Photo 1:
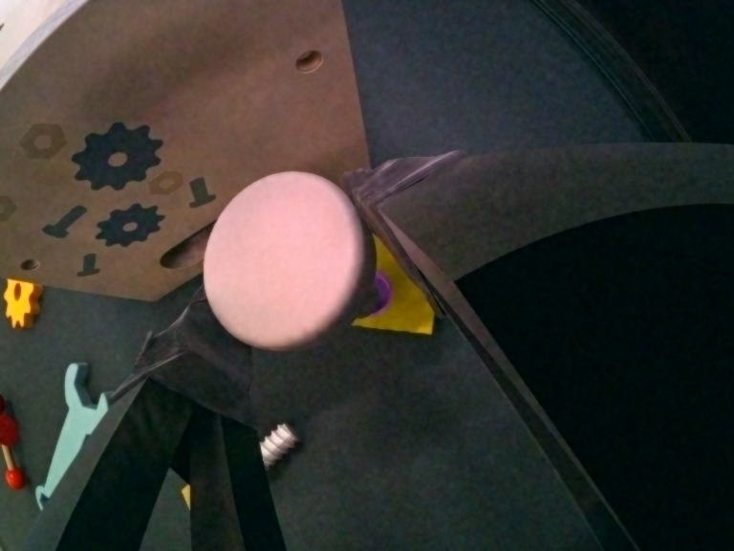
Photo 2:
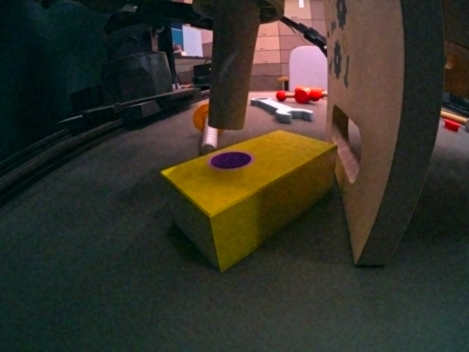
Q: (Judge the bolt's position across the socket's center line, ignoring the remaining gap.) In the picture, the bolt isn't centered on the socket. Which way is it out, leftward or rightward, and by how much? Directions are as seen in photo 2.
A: Leftward, 0.7 mm

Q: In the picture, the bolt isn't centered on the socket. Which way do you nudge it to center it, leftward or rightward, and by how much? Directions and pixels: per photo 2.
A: Rightward, 0.7 mm

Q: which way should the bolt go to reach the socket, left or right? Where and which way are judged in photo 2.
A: right

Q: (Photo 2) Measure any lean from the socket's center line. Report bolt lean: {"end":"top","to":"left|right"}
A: {"end":"top","to":"right"}

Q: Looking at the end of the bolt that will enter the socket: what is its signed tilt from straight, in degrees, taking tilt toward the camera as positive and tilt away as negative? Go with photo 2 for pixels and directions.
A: 5°

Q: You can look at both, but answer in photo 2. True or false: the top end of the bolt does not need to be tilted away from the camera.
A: True

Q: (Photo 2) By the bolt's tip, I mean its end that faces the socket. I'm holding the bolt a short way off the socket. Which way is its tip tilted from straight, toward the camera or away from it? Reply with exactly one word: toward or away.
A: toward

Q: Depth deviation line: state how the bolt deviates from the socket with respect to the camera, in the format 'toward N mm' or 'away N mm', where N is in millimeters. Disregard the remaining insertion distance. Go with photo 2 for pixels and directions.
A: away 3.5 mm

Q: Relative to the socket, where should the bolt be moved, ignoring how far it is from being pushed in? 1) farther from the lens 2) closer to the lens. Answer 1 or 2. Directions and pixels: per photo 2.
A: 2
